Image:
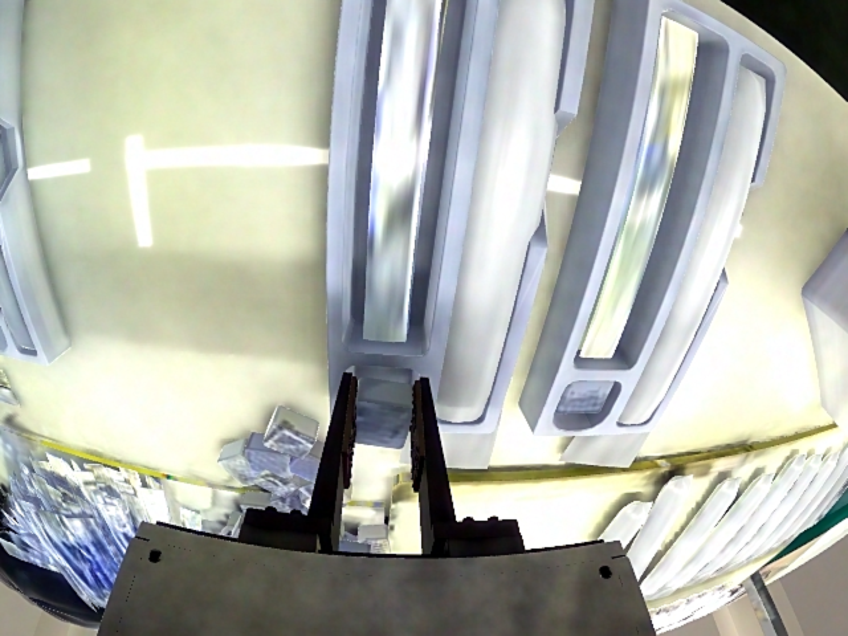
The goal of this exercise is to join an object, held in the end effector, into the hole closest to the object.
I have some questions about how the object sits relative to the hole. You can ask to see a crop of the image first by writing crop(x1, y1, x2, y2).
crop(320, 320, 470, 470)
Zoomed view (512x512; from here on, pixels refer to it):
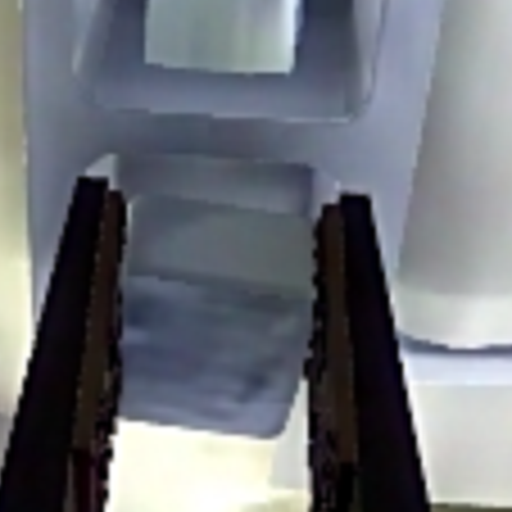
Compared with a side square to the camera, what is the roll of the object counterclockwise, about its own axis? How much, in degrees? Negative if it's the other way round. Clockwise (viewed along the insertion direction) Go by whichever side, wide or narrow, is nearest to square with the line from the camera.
-8
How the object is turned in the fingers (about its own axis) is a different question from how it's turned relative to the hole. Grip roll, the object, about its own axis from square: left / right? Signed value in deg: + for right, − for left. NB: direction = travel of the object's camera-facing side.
7
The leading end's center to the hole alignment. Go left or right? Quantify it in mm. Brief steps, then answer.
Leading end at (211, 275), hole at (209, 254)
Gap along the axis ≈ 4.5 mm
Pushed straight in, it lands at (212, 254)
Its miss has a component of 3.5 px right
Scale that way ≈ 6.76 px/mm
Offset = 3.5 / 6.76 = 0.5 mm
=> 0.5 mm left
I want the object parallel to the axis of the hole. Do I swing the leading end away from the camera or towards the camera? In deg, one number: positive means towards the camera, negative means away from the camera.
-3
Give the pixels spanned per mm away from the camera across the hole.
4.9
